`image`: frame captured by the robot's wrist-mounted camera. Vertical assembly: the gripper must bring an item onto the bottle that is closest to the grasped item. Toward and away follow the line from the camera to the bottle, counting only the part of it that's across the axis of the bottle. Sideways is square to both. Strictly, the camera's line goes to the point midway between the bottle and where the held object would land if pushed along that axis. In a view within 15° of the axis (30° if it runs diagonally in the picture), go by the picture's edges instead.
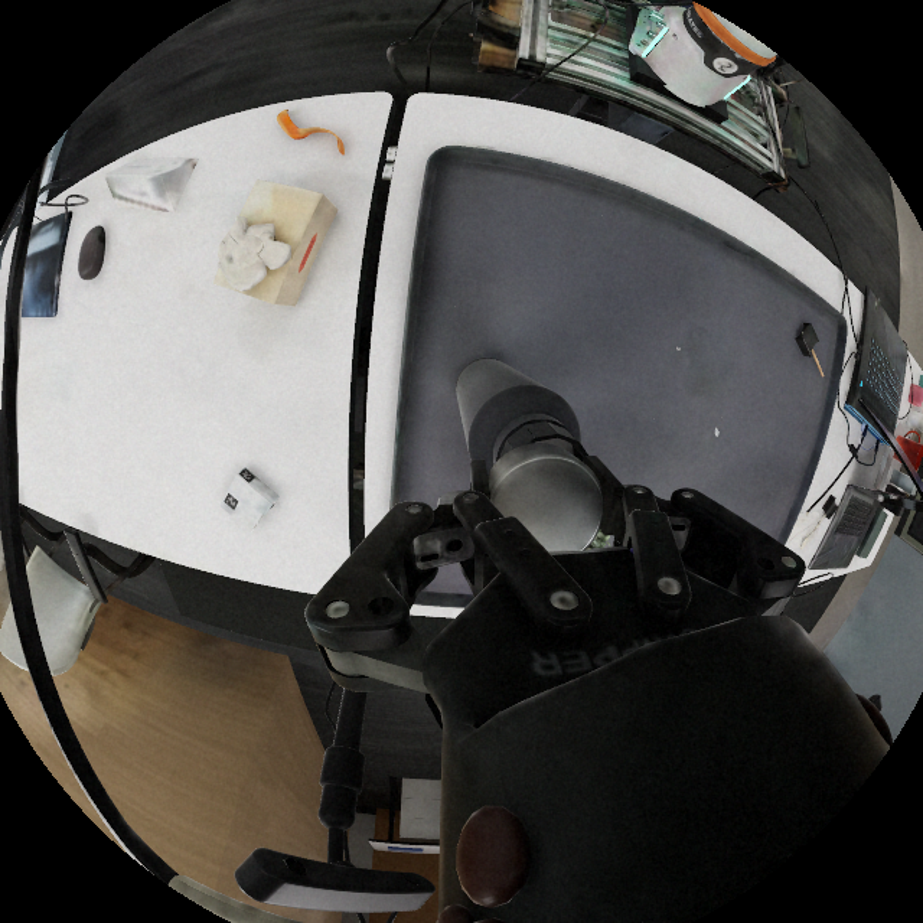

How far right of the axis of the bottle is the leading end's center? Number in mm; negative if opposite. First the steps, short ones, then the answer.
Leading end at [536, 496], bottle at [550, 477]
Gap along the axis ≈ 8.8 mm
Pushed straight on, it lands at [532, 488]
Its miss has a component of 21.0 px left
Scale that way ≈ 2.09 px/mm
Offset = 21.0 / 2.09 = 10.0 mm
Answer: -10.0
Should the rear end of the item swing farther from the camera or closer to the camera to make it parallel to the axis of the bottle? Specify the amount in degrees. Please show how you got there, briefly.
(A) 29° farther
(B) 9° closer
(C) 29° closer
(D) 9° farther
If it were straight, the item would be seen about 30° from end-on
It's seen about 21° from end-on
Its rear end leans 30 - 21 = 9° closer to the camera, so its leading end points farther from the camera
Answer: D
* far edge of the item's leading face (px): [561, 537]
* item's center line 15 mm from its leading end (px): [542, 507]
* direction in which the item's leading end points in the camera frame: [0.03, -0.22, 0.97]
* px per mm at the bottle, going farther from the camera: 1.8
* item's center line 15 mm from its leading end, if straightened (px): [545, 512]
